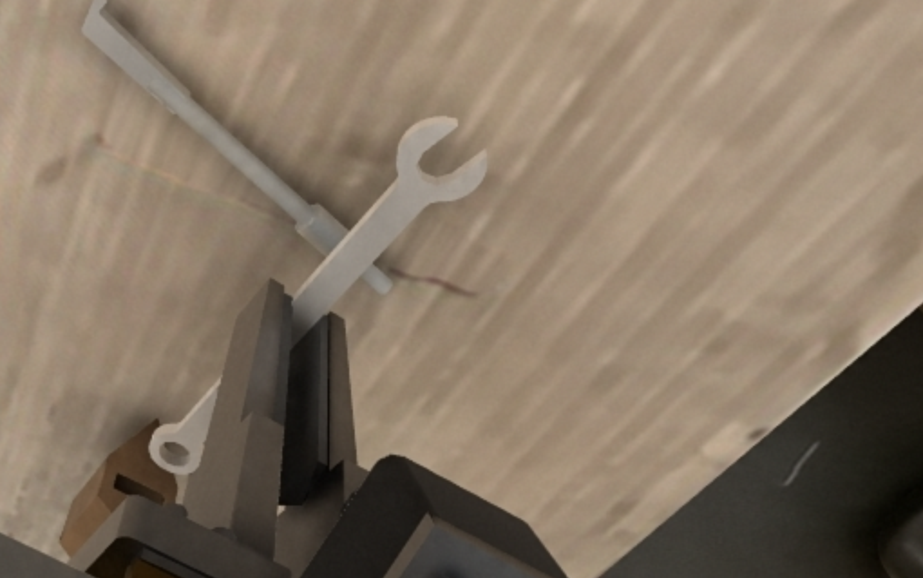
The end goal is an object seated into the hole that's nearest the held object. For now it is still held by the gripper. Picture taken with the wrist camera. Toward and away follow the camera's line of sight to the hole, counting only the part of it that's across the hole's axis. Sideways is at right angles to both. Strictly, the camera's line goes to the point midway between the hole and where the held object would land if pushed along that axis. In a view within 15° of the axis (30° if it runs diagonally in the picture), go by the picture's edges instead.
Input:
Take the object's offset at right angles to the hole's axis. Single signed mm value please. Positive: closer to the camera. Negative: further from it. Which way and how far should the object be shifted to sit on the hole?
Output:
-2.9
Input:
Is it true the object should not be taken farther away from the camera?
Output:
No
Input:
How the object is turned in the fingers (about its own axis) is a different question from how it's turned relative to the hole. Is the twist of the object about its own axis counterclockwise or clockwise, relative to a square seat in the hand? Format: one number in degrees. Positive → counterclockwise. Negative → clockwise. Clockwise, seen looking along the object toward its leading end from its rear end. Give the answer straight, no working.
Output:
-7
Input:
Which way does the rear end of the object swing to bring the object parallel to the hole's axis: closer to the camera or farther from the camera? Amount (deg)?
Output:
0°
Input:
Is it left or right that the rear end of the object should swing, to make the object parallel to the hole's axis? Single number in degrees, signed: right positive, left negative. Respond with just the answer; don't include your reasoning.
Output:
-1
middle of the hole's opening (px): (139, 491)
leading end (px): (164, 462)
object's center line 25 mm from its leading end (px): (207, 414)
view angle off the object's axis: 40°
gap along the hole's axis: 19.6 mm
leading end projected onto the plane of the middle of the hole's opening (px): (133, 497)
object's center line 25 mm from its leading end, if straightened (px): (207, 413)
